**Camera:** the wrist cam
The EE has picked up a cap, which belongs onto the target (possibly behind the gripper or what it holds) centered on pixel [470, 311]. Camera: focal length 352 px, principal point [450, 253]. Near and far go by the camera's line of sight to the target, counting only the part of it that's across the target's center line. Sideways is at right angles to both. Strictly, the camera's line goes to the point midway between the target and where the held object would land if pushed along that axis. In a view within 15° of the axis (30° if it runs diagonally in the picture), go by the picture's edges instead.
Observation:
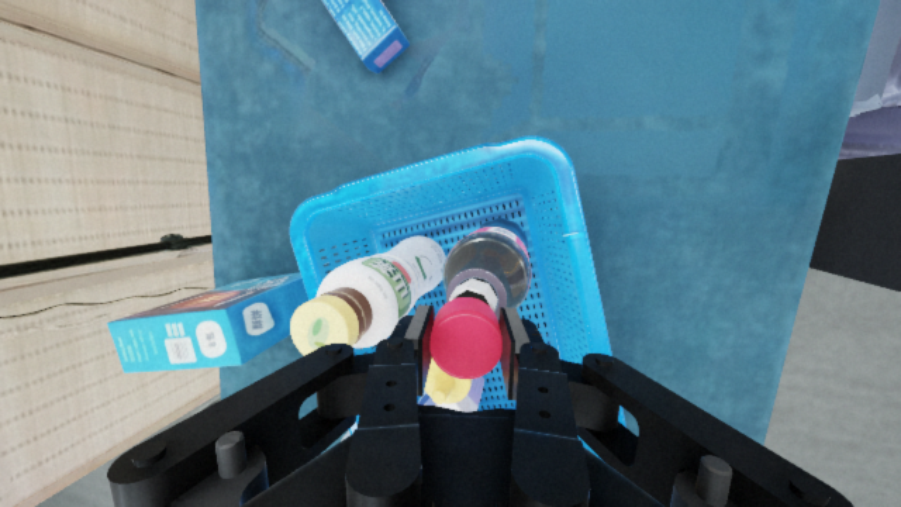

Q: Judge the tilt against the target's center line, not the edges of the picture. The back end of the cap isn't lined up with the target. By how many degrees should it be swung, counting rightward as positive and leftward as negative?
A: -8°

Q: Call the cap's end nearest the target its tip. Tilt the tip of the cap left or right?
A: Right

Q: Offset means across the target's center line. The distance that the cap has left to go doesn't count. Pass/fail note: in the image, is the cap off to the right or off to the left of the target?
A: Off to the right

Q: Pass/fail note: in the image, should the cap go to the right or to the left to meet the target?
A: To the left

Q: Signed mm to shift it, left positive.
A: 1.5 mm

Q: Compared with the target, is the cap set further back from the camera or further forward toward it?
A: Further back

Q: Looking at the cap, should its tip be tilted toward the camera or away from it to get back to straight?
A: toward

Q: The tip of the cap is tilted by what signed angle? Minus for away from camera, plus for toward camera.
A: -4°

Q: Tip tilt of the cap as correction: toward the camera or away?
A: As correction, the tip should be tilted 4° toward the camera.
